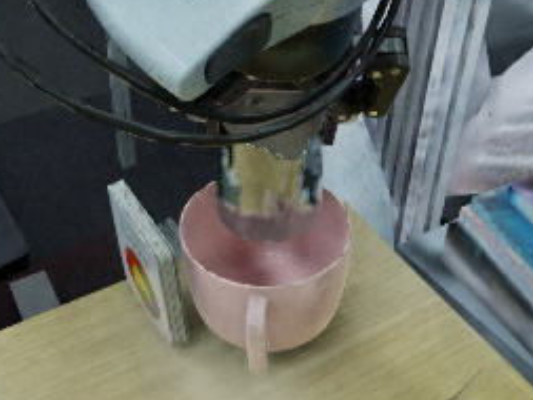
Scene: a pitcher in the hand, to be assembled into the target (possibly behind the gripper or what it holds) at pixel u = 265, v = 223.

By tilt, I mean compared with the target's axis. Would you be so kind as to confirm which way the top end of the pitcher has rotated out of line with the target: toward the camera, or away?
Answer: Toward
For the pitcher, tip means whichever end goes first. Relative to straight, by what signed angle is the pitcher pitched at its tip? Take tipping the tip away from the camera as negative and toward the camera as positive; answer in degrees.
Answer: -8°
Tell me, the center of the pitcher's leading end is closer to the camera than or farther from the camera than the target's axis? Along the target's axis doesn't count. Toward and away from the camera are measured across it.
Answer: farther
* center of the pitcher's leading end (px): [268, 200]
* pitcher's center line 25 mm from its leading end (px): [268, 176]
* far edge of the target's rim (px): [266, 170]
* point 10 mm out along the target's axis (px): [265, 212]
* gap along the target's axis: 13.1 mm
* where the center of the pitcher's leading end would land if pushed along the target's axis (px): [268, 214]
